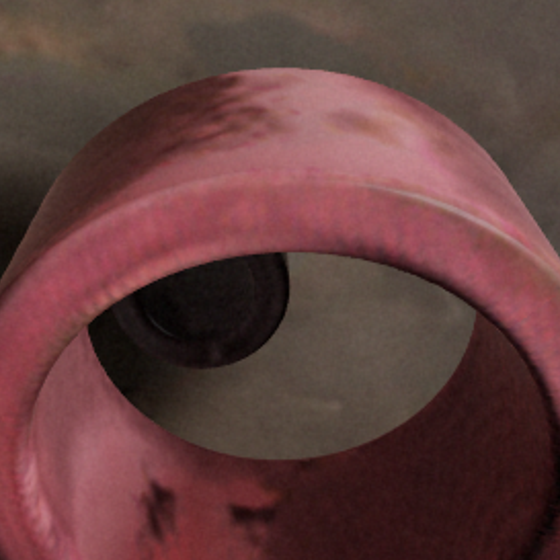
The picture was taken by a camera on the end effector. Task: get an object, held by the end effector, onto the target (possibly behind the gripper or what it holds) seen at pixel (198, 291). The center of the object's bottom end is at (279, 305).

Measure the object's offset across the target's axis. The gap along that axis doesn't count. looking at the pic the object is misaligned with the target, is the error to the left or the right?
to the right
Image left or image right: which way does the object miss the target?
Image right
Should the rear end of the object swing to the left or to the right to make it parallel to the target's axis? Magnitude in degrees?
0°
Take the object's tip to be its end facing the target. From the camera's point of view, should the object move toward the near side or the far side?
Toward the far side.
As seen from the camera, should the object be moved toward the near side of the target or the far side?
far
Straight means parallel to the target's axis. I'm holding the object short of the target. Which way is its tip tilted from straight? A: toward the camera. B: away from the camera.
A
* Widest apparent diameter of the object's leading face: 511 px
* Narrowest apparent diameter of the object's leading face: 431 px
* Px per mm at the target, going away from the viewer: 5.9
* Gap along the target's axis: 9 mm
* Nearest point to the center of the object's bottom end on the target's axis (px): (192, 328)
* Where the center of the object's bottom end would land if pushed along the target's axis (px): (278, 271)
